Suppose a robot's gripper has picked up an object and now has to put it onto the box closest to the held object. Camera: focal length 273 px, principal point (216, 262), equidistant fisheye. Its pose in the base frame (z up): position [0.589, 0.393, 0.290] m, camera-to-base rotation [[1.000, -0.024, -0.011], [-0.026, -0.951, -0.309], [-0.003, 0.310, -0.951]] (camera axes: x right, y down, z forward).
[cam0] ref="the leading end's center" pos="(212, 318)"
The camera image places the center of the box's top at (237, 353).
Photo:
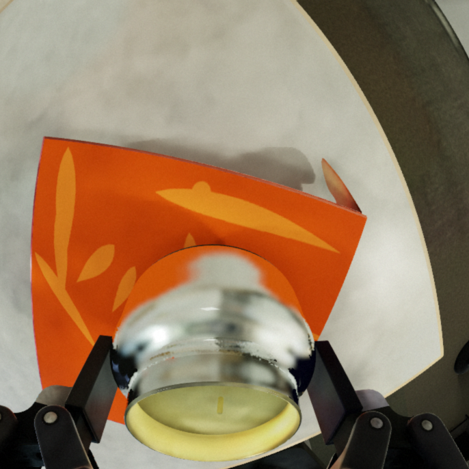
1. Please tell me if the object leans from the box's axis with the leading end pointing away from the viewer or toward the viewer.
toward
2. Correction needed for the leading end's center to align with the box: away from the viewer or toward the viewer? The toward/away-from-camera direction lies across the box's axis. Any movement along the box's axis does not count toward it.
away
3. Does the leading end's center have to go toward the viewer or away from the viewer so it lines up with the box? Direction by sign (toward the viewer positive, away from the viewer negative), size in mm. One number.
-42.6
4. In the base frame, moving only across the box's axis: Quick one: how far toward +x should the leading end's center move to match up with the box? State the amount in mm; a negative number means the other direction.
13.8
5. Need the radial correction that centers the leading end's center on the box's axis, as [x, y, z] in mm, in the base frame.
[13.8, -42.2, 0.0]
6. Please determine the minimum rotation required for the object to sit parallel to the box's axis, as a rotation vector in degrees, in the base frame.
[-10, -1, 0]
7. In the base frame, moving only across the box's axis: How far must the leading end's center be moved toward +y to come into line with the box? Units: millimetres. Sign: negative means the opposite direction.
-42.2
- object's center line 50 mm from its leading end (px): (212, 407)
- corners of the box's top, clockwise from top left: (200, 161), (369, 216), (254, 449), (142, 431)
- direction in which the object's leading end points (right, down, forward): [-0.01, -0.47, 0.88]
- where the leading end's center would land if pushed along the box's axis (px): (213, 295)
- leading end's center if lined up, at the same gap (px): (239, 381)
